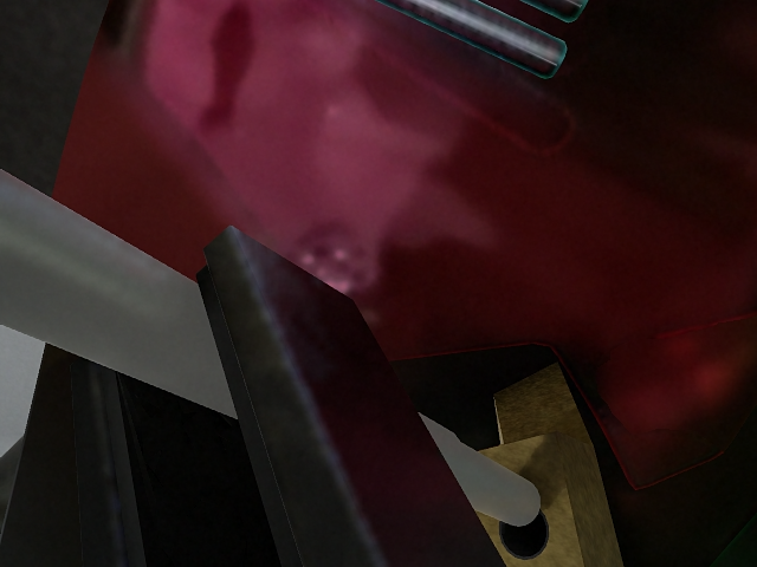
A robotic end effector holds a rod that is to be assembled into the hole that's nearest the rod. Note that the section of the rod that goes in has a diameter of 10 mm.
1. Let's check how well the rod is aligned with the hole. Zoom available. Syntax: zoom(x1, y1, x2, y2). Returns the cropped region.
zoom(390, 367, 590, 567)
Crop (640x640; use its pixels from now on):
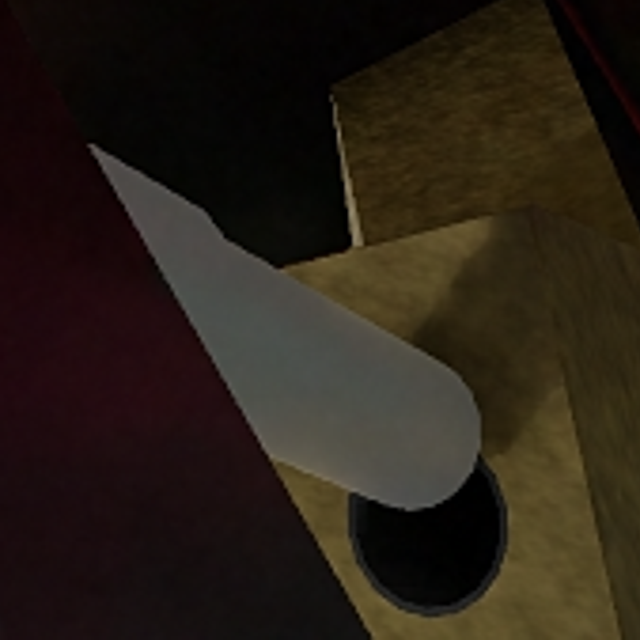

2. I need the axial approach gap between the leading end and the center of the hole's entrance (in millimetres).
1.2 mm

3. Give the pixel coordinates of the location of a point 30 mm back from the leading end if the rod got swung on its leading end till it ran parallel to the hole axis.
(165, 377)

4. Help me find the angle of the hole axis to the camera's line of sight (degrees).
27°

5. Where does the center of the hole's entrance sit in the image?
(425, 520)

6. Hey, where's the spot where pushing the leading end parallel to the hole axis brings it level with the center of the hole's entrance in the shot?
(423, 435)

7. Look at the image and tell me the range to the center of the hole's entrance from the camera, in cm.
14.0 cm

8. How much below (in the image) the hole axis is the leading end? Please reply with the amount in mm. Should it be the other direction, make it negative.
-5.3

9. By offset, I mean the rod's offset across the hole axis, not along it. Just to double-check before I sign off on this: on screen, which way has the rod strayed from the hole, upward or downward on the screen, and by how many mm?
Upward, 5.3 mm

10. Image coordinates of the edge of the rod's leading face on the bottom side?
(404, 511)

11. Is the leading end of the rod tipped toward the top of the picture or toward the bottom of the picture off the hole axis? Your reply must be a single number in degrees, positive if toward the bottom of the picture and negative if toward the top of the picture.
6

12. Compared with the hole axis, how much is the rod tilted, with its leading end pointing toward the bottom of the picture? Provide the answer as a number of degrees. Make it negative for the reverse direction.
6

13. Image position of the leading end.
(415, 433)

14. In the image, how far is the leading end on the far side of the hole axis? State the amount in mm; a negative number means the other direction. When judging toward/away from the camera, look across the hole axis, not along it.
0.7

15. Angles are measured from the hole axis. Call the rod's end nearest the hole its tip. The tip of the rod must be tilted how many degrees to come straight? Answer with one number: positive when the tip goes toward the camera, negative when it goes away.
+4°

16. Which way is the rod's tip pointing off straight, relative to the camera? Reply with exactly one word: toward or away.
away

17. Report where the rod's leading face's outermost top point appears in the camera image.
(425, 357)

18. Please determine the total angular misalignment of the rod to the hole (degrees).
7°
